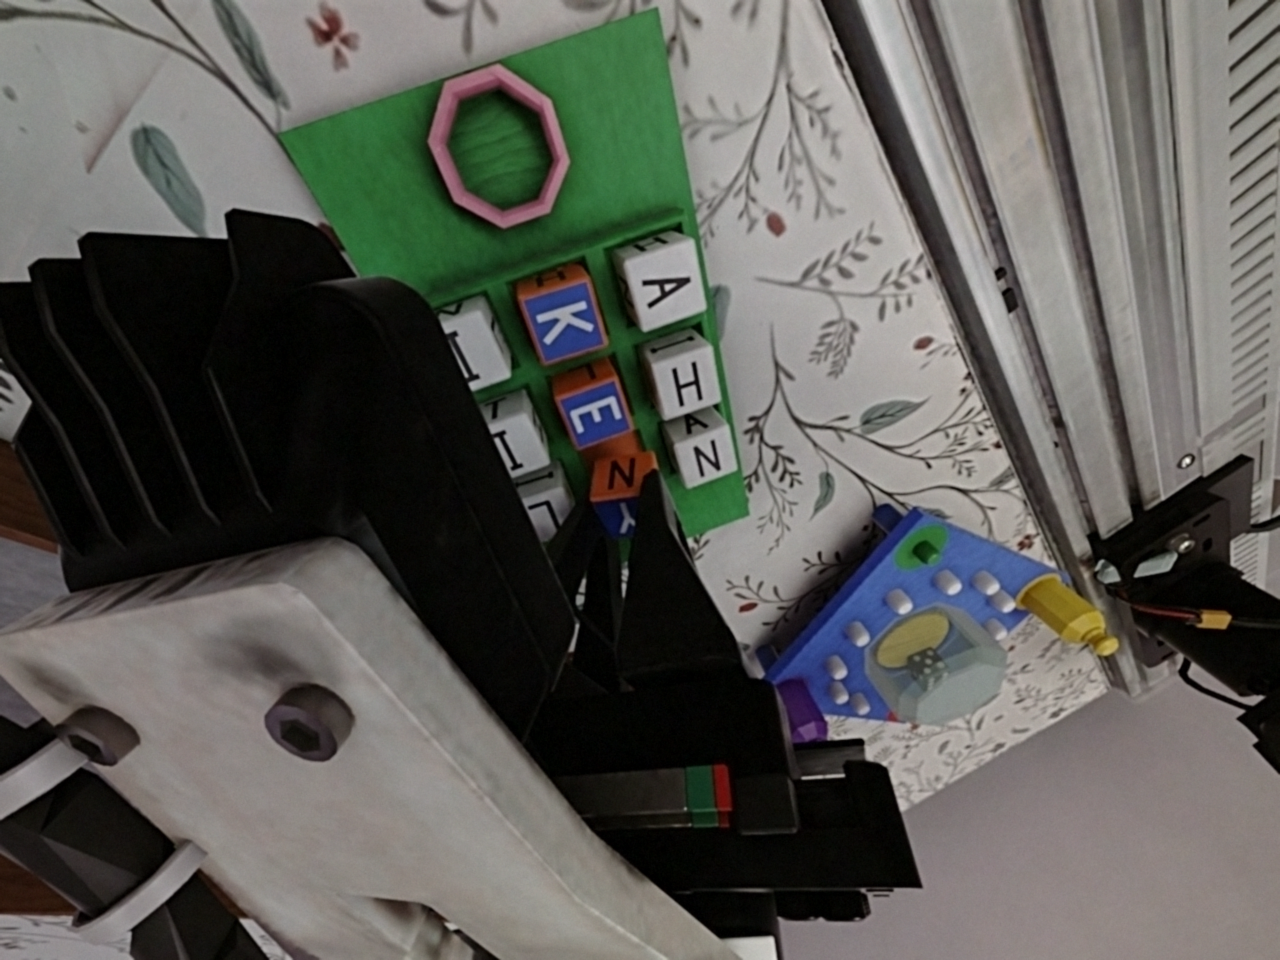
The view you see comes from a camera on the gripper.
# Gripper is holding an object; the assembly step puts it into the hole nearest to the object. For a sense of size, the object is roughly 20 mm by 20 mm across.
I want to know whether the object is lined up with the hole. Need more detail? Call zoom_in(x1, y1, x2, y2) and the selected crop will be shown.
zoom_in(510, 380, 670, 540)
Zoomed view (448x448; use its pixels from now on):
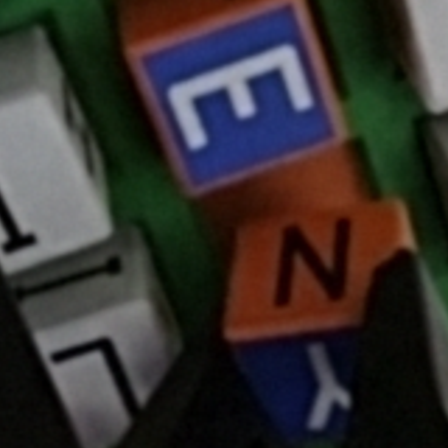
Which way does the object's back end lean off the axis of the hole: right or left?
Left
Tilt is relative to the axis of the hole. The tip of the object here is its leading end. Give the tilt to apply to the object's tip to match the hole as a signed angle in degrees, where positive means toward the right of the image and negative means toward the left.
-18°
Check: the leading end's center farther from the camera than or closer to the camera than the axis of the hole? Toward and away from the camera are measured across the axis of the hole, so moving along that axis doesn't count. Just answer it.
Closer
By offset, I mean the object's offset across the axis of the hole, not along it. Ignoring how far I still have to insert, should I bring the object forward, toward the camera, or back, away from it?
I should bring it back.
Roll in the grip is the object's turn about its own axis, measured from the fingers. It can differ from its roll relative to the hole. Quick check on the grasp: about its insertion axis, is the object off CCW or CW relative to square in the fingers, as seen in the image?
CW
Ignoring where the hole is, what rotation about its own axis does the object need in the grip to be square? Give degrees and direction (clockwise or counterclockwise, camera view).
8° counterclockwise
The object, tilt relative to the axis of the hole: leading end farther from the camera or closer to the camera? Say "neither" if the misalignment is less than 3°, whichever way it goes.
Closer
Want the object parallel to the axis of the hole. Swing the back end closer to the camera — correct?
Yes
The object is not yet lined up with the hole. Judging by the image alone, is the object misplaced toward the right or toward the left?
Toward the right
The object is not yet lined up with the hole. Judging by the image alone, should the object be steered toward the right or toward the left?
Toward the left
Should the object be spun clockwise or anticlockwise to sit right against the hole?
anticlockwise
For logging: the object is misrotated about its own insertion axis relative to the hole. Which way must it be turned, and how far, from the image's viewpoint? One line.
counterclockwise 2 degrees
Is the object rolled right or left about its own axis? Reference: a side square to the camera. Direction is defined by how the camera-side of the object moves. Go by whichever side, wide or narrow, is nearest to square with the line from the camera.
Left
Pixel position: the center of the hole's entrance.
x=301, y=243
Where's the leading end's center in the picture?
x=339, y=266
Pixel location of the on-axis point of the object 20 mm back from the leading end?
x=329, y=386
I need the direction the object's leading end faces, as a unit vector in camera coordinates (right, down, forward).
[0.04, -0.68, 0.73]
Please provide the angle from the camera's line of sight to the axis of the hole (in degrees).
33°
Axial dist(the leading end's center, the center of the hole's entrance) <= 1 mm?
No
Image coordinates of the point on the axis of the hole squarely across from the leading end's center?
x=320, y=294
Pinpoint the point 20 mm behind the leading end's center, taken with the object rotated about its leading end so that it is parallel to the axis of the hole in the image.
x=377, y=360
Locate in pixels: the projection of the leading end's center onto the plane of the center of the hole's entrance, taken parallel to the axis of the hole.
x=318, y=215
